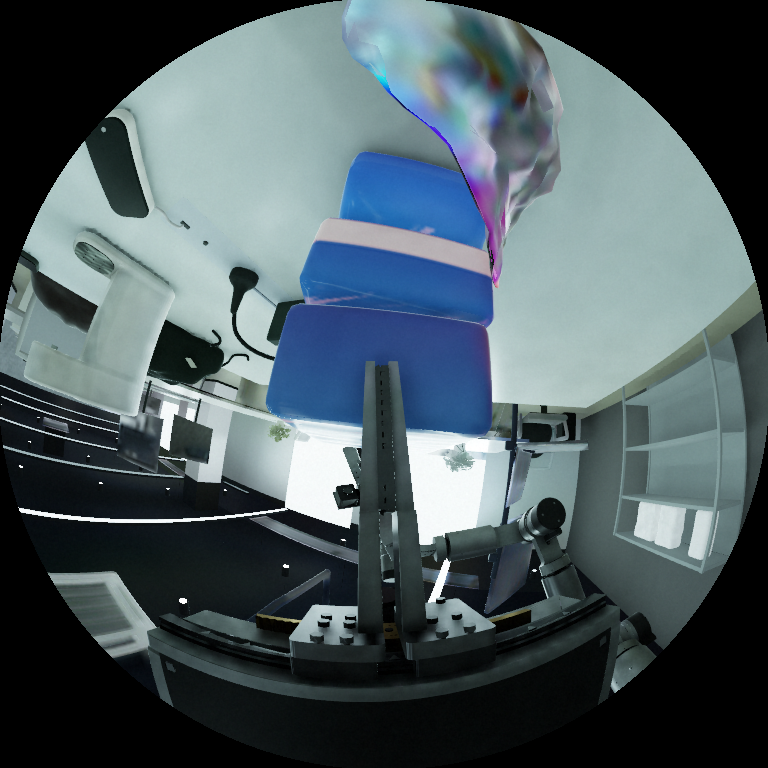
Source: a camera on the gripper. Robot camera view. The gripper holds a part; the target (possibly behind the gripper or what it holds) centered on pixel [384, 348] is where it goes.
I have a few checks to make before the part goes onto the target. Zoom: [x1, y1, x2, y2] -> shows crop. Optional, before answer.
[230, 150, 530, 450]
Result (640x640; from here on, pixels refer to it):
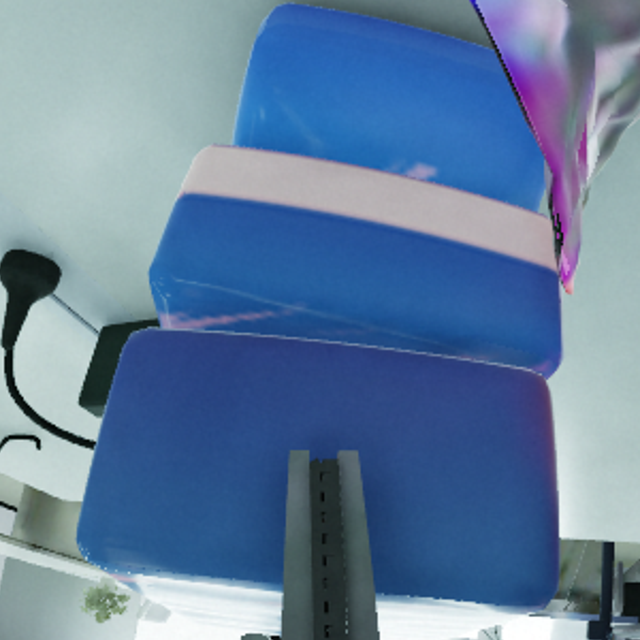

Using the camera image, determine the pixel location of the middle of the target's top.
x=329, y=424

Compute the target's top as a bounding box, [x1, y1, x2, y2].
[161, 297, 549, 493]

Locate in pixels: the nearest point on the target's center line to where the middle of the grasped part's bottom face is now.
x=325, y=453

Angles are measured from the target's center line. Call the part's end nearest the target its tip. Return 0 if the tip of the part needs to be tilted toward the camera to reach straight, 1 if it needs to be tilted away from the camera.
0

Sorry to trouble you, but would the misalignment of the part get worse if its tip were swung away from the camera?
Yes

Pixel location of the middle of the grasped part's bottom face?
x=327, y=453

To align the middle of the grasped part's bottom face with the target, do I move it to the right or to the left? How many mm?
1 mm left

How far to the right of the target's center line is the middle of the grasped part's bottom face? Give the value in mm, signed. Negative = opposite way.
1

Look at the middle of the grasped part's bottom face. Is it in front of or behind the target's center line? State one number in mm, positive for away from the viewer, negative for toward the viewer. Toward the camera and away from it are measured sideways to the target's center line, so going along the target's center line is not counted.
-1

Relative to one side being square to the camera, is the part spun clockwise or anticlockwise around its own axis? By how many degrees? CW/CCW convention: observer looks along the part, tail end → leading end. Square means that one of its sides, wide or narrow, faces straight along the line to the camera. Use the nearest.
0.5° clockwise

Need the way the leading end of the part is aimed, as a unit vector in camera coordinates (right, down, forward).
[0.09, -0.95, 0.31]

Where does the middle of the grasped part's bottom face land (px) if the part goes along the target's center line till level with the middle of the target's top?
x=331, y=423

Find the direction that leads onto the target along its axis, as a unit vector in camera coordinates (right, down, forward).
[0.15, -0.96, 0.25]

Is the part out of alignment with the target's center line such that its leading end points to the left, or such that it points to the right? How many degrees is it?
2.9° left

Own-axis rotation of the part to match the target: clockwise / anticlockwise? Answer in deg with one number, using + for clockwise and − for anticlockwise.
4.5

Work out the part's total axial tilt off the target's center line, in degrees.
4.8
